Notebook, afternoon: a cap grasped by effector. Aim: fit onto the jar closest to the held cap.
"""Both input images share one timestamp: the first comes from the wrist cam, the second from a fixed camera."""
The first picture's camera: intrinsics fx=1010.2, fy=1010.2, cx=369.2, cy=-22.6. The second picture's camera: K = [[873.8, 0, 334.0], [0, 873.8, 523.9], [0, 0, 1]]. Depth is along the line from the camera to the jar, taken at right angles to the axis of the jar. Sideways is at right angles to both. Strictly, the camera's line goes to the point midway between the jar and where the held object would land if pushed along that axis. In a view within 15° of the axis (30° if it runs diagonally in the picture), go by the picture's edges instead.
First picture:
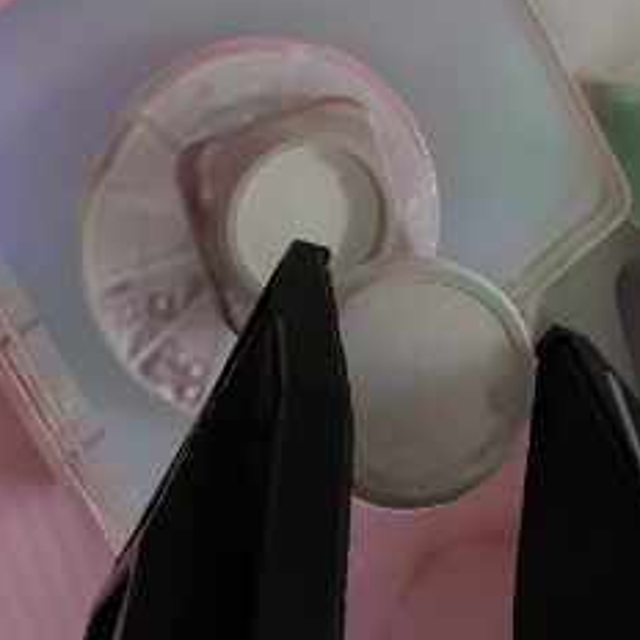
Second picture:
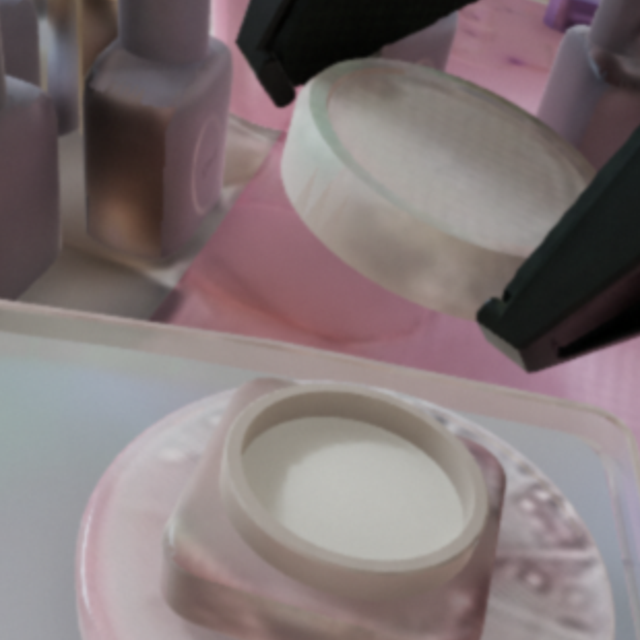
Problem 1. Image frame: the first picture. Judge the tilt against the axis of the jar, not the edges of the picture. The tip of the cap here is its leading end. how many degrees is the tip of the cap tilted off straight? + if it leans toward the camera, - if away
-7°
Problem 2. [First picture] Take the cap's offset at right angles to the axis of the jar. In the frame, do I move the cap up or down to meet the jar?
up
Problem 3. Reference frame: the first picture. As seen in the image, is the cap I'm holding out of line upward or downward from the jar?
downward
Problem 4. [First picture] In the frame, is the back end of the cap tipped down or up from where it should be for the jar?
down
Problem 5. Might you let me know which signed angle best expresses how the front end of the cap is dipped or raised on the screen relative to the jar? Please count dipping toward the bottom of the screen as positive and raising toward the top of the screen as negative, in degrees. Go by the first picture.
-4°
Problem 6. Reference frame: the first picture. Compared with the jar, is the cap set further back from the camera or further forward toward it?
Further back
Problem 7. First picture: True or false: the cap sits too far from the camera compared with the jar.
True
